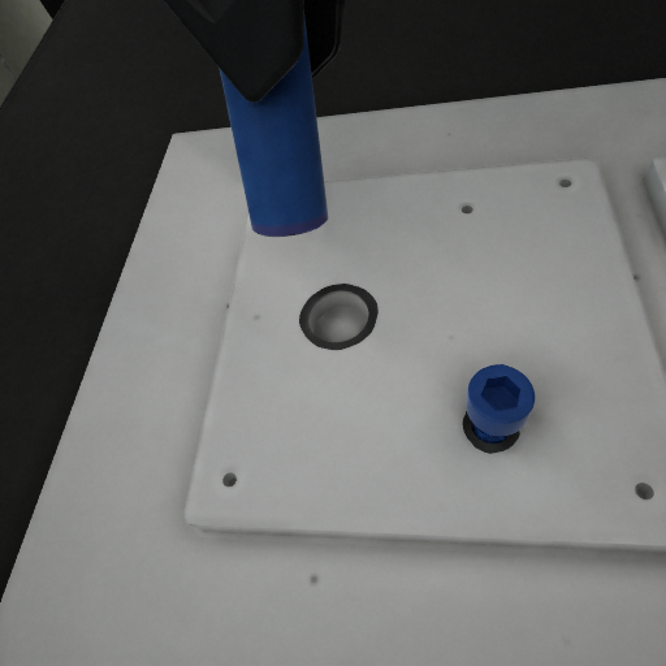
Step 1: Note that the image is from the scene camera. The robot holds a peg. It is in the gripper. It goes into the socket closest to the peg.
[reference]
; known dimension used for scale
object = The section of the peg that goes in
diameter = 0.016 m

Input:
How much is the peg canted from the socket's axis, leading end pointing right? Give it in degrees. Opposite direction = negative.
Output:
-9
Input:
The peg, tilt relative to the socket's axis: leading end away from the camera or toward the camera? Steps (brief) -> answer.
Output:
If it were straight, the peg would be seen about 46° from end-on
It's seen about 73° from end-on
Its back end leans 73 - 46 = 27° away from the camera, so its leading end points toward the camera
Final answer: Toward
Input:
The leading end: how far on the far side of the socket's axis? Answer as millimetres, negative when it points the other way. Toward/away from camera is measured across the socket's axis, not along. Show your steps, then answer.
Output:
Leading end at [290, 224], socket at [338, 315]
Gap along the axis ≈ 39.3 mm
Pushed straight in, it lands at [325, 324]
Its miss has a component of 4.0 px toward the camera
Scale that way ≈ 2.98 px/mm
Offset = 4.0 / 2.98 = 1.3 mm
Final answer: -1.3
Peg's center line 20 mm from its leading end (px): [273, 120]
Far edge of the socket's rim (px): [330, 292]
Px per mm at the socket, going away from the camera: 3.0
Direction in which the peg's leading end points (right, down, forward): [0.11, 0.86, 0.50]
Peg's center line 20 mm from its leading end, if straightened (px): [262, 142]
